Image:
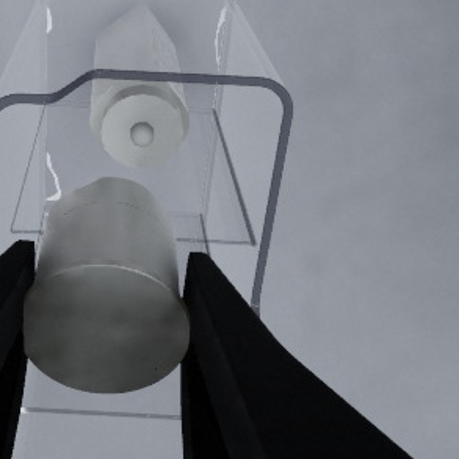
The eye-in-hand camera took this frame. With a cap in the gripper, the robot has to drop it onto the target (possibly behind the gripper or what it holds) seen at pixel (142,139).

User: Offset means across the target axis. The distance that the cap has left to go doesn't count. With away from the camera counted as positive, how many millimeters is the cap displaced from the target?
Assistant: 2.4 mm

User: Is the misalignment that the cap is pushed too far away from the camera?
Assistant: Yes

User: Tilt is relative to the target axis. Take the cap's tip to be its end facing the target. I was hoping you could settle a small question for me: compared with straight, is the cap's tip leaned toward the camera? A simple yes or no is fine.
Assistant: Yes

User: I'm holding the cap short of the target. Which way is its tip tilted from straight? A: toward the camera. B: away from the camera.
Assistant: A

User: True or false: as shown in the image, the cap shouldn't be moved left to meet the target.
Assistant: True

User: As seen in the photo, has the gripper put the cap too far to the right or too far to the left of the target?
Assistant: It has put it too far to the left.
